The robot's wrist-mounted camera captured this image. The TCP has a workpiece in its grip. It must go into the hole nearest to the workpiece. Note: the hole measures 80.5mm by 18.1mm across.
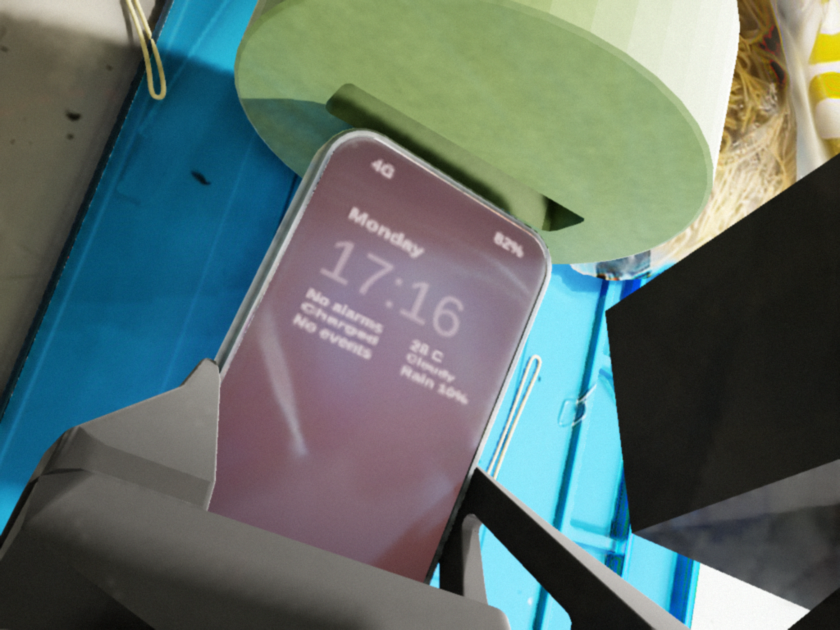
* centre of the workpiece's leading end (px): (453, 185)
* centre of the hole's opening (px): (460, 167)
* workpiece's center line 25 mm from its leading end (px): (419, 264)
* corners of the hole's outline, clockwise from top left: (346, 80), (587, 220), (547, 233), (320, 108)
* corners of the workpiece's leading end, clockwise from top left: (352, 133), (368, 120), (548, 235), (525, 240)
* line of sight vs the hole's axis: 62°
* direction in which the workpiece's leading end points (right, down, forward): [0.39, -0.90, 0.18]
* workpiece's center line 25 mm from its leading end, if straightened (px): (429, 266)
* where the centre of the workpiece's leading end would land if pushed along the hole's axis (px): (458, 170)
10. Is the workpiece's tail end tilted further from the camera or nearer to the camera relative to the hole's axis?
further
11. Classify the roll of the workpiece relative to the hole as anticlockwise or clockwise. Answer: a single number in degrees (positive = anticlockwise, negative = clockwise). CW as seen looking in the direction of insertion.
+2
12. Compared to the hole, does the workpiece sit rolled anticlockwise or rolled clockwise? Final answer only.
anticlockwise
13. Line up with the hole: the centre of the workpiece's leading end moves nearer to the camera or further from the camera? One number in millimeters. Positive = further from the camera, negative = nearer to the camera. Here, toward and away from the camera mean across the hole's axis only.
-2.2
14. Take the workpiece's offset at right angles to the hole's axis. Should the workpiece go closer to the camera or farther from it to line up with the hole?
Closer
